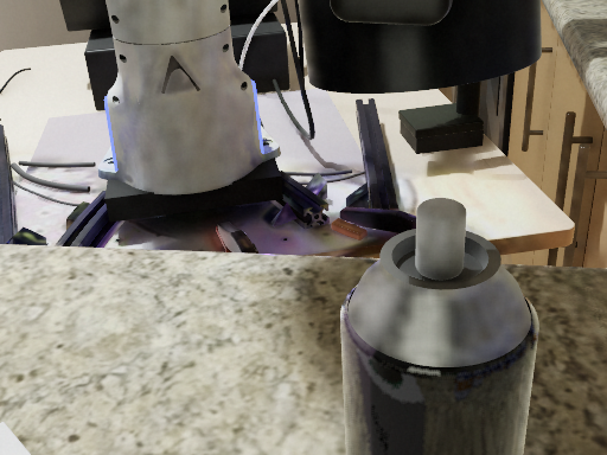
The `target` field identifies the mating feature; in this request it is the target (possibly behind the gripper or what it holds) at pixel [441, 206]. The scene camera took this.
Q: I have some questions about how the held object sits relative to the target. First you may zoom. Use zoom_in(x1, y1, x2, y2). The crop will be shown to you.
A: zoom_in(287, 0, 607, 320)
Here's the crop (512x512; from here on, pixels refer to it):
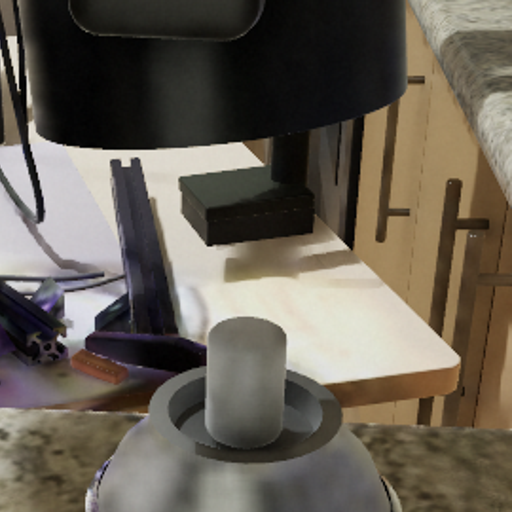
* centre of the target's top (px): (247, 330)
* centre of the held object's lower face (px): (215, 105)
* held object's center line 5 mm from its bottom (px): (213, 69)
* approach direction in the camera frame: [0.06, 0.87, 0.49]
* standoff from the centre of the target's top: 33.6 mm
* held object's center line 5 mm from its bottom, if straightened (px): (216, 70)
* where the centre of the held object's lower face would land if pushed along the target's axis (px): (211, 317)
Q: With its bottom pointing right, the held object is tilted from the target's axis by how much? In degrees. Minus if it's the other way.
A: 5.6
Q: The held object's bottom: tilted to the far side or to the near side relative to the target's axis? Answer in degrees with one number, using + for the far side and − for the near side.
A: -6.2
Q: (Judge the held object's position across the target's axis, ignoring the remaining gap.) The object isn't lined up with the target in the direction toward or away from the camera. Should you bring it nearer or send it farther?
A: Nearer
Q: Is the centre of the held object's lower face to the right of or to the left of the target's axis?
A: left
